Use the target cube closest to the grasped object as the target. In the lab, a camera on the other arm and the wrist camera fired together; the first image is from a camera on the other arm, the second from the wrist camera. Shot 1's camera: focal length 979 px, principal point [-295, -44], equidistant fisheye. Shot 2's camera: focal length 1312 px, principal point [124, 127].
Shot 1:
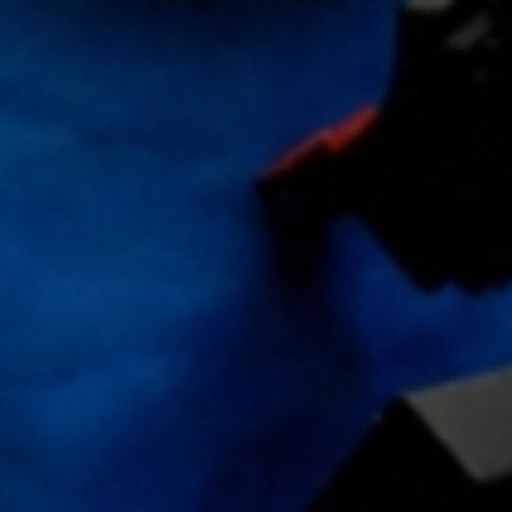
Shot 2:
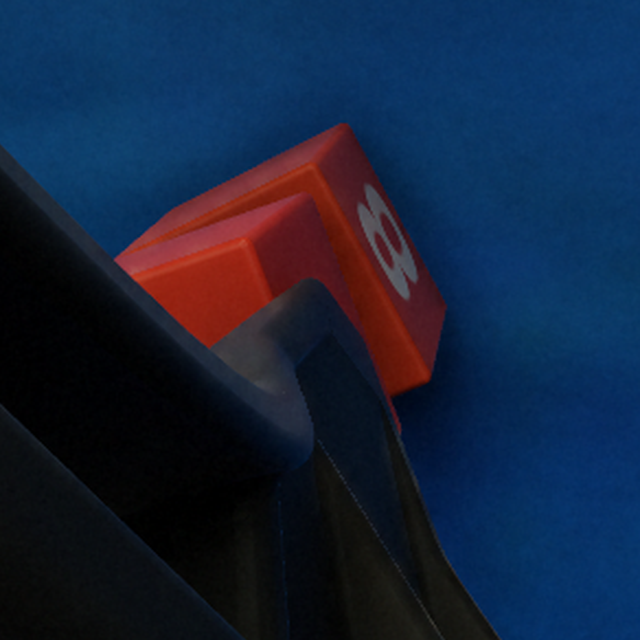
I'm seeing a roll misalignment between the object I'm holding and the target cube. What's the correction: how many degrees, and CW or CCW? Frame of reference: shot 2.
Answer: 6° CCW
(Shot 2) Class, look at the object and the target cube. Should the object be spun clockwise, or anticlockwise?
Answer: anticlockwise
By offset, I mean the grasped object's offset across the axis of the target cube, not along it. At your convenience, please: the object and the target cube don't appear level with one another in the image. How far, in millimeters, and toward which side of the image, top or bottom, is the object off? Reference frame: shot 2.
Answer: Toward the bottom, 1.8 mm
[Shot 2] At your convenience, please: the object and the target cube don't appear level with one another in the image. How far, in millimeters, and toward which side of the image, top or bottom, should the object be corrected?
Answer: Toward the top, 1.8 mm
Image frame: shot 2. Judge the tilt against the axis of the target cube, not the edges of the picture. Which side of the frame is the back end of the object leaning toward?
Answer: Left
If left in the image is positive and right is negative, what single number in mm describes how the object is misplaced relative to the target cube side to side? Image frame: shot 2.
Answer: +1.8 mm
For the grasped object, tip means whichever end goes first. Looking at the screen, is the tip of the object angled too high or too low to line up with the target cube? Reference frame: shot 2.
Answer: Too low
